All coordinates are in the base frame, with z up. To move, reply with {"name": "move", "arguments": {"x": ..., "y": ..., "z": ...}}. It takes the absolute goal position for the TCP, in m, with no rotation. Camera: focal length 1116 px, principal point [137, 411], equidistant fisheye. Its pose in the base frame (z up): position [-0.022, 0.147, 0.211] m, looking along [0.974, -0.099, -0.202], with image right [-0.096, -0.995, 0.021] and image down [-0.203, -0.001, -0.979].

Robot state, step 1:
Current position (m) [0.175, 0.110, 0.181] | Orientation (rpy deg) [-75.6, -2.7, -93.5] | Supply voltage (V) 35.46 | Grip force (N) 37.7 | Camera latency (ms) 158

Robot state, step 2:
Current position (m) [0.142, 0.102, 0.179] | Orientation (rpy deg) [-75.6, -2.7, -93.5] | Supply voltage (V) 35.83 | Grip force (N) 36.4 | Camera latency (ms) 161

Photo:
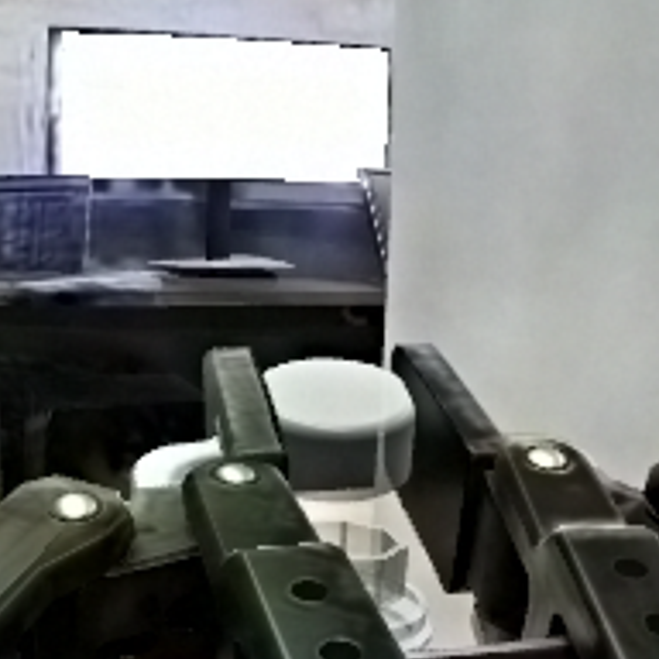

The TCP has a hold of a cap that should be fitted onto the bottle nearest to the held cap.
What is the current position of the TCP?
[0.142, 0.102, 0.179]

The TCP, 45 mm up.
{"name": "move", "arguments": {"x": 0.142, "y": 0.102, "z": 0.224}}
